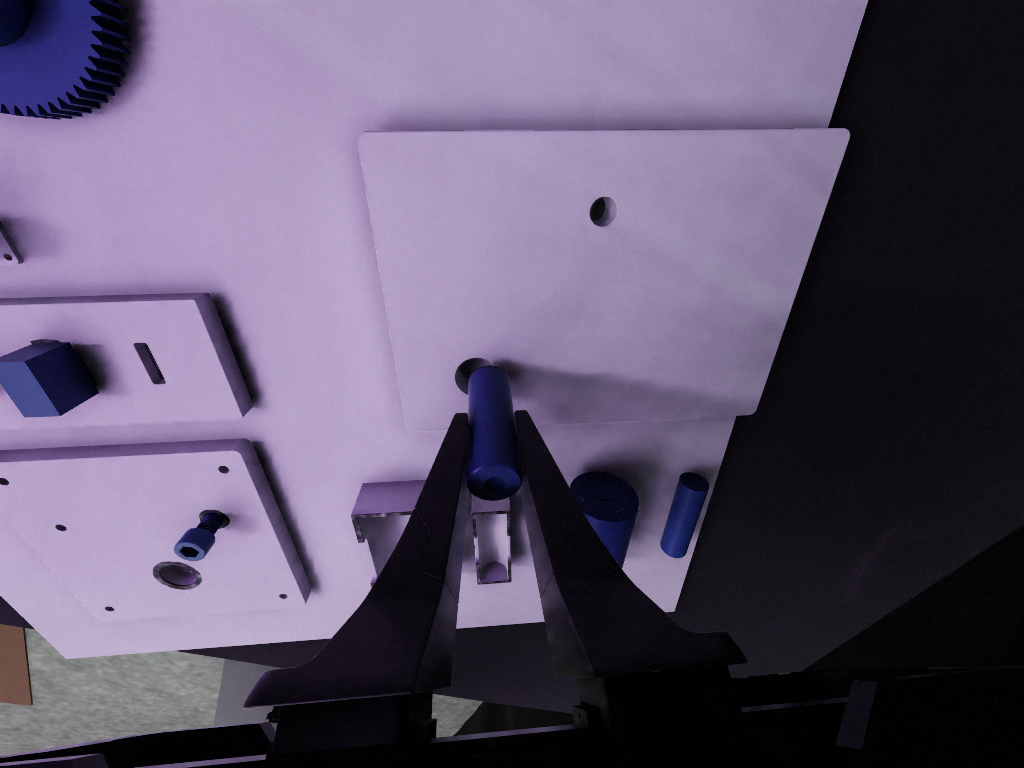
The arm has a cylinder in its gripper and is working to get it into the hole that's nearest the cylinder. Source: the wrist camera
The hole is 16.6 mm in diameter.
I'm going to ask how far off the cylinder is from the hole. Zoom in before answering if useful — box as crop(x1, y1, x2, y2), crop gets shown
crop(390, 320, 560, 490)
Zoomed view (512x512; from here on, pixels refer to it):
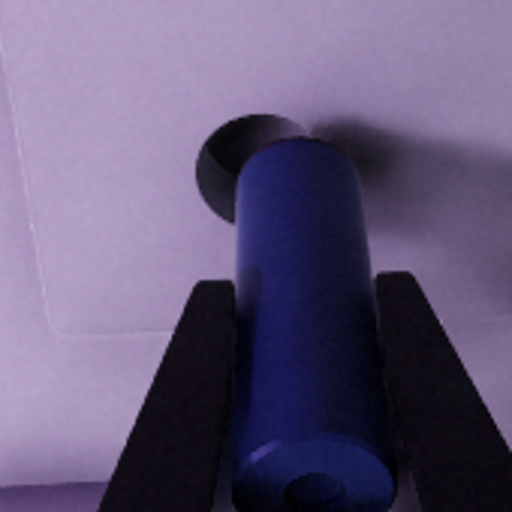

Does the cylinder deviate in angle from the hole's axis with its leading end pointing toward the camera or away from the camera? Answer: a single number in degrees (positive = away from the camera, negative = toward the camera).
-7

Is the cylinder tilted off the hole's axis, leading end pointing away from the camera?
no
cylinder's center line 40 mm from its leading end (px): (311, 422)
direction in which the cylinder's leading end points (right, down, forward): [-0.08, -0.59, 0.80]
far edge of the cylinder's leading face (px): (299, 234)
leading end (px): (298, 186)
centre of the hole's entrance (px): (262, 173)
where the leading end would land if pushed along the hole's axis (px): (298, 169)

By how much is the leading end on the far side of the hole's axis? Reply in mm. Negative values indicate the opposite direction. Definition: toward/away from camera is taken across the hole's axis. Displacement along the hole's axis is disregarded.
-0.6
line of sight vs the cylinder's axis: 36°
